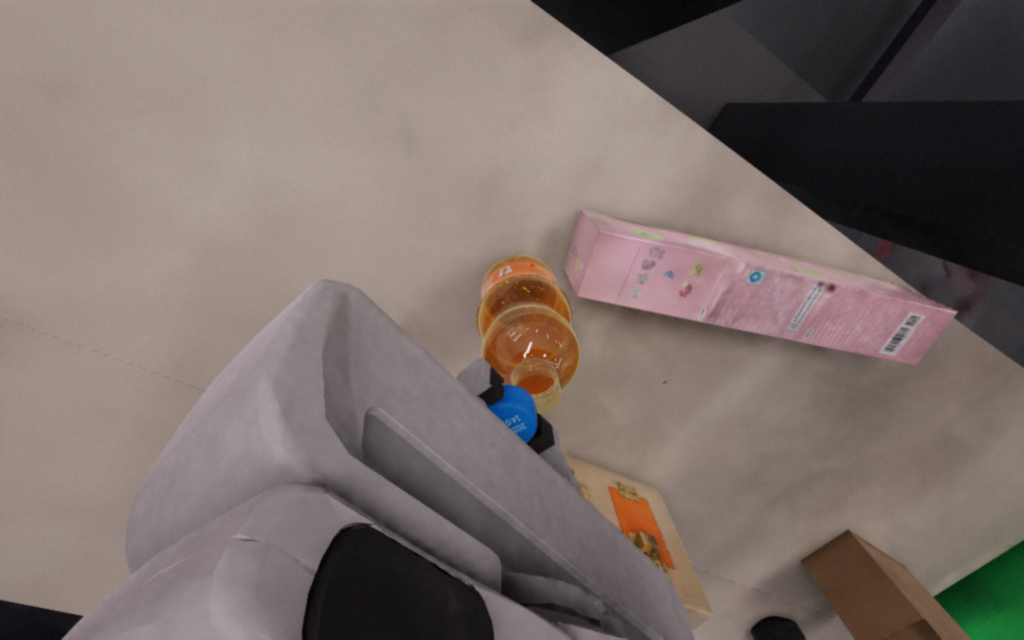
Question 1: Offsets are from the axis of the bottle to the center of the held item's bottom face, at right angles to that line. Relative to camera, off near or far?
Near

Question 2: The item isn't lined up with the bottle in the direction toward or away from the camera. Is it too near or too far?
Too near

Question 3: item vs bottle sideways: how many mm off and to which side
15.9 mm, left

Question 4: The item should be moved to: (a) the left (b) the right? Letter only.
b
